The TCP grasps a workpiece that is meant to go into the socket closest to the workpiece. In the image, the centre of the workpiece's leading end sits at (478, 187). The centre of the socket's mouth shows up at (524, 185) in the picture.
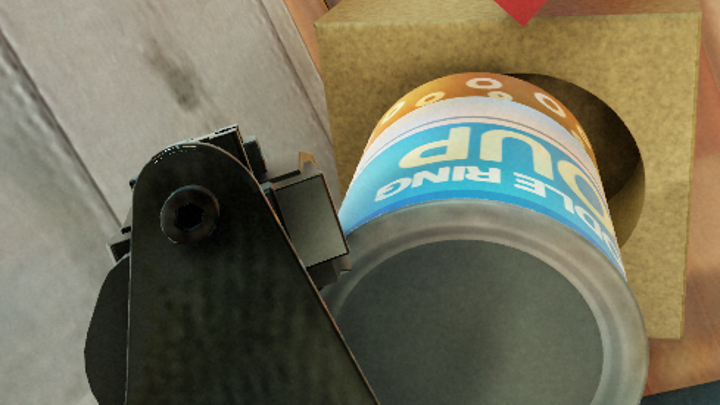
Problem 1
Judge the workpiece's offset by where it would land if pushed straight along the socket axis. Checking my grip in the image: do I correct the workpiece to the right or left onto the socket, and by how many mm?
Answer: Right, 11.9 mm
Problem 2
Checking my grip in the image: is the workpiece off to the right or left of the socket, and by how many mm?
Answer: Left, 11.9 mm
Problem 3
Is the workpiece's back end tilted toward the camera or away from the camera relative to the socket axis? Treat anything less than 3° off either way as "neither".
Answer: Toward
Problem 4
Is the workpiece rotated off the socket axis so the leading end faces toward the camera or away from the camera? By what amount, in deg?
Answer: 5° away
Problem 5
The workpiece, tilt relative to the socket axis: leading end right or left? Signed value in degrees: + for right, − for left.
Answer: -7
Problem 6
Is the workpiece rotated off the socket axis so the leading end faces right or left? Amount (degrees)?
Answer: 7° left
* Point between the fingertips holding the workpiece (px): (306, 376)
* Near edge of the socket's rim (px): (562, 79)
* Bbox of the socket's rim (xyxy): [411, 73, 645, 284]
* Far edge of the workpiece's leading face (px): (447, 285)
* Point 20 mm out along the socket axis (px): (515, 219)
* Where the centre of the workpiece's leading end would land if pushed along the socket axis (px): (484, 171)
